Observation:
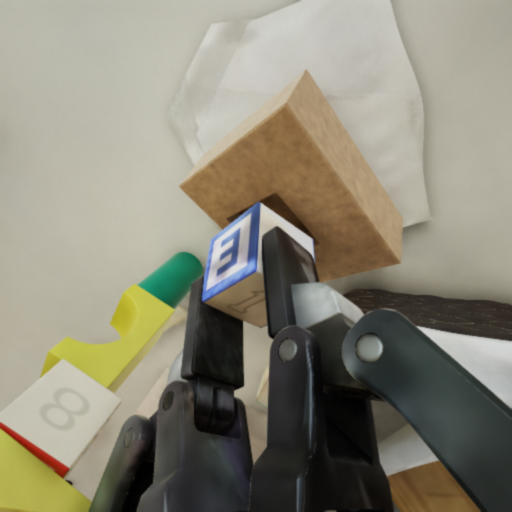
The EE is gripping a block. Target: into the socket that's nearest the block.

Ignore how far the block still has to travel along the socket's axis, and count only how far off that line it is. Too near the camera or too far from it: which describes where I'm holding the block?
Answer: Too near the camera.
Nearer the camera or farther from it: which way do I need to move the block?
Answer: Farther from it.
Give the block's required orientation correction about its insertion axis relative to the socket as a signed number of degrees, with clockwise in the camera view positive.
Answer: 5°
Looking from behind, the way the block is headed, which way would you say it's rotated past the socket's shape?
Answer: Counterclockwise.
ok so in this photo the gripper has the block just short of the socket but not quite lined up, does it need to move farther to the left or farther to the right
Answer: farther to the right
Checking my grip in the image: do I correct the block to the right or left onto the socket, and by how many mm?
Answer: Right, 2.7 mm
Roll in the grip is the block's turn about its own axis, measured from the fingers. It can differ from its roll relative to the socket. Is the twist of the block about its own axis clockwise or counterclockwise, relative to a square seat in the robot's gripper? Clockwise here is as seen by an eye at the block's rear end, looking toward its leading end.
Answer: Counterclockwise
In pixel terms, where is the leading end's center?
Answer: [261, 238]
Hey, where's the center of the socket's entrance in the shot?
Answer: [271, 231]
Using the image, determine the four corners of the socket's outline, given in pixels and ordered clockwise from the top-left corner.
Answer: [225, 218], [275, 192], [320, 243], [268, 261]
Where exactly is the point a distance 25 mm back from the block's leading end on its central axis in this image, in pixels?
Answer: [258, 291]
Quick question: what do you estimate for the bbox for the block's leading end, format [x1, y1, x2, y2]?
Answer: [210, 200, 313, 268]
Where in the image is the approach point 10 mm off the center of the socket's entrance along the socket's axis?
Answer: [265, 246]
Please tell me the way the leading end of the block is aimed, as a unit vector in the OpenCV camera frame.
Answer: [0.05, -0.80, 0.60]
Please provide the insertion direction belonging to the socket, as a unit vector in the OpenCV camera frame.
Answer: [0.32, -0.73, 0.61]
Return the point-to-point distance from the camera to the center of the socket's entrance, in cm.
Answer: 14.1 cm
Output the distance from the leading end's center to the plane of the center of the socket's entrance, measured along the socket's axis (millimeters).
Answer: 12.6 mm
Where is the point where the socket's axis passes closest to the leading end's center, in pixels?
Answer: [263, 251]
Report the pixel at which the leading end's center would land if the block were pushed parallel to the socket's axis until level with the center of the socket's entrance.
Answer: [270, 218]
